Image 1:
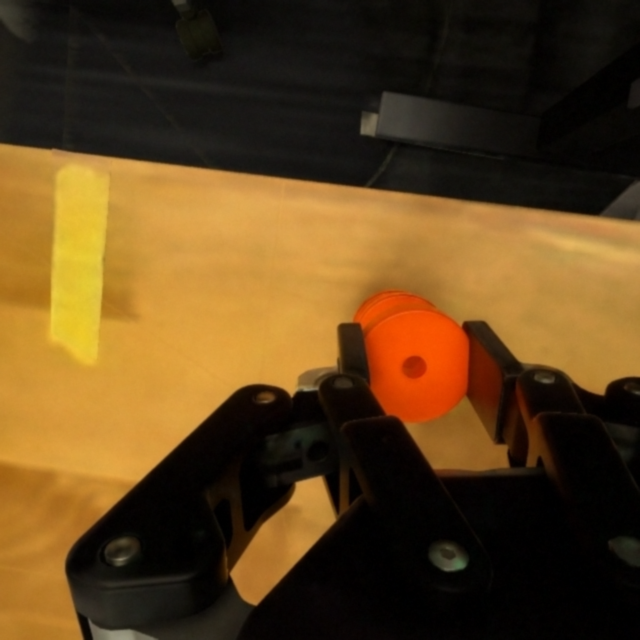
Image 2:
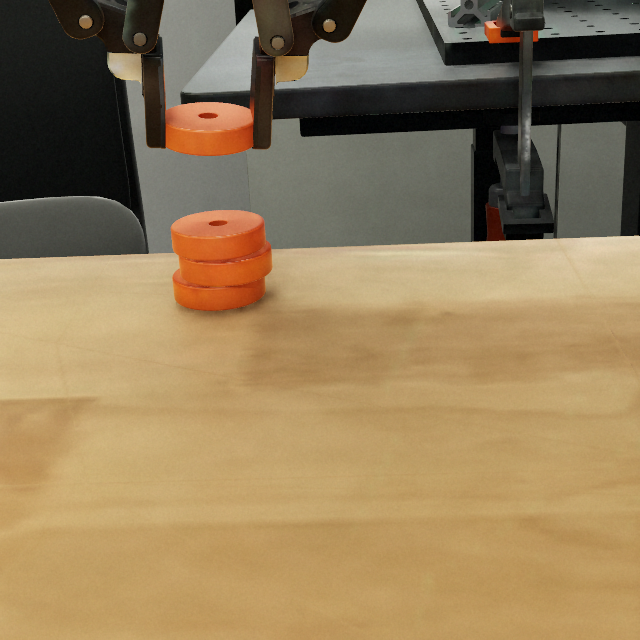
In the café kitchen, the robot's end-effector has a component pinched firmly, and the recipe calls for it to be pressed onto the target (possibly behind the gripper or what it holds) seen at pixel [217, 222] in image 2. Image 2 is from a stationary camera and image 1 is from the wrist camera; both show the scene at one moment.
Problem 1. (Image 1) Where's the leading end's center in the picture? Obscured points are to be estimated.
x=410, y=357
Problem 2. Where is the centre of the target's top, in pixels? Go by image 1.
x=402, y=342
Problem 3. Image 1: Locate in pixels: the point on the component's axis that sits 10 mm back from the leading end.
x=415, y=367
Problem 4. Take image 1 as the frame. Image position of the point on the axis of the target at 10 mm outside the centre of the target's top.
x=404, y=346
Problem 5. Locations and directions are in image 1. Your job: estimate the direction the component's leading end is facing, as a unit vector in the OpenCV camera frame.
[0.00, -0.24, 0.97]
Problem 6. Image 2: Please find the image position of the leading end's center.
x=209, y=141
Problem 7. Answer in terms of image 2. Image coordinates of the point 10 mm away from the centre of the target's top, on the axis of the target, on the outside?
x=215, y=198
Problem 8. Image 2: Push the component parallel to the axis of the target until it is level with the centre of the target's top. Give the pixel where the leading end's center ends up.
x=216, y=222
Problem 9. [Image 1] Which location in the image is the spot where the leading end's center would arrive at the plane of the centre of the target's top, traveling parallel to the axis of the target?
x=401, y=341
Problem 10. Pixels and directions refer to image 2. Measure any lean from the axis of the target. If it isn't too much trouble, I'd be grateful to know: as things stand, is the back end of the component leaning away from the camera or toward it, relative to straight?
Toward
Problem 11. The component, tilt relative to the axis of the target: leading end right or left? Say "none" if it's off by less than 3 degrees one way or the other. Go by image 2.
Left
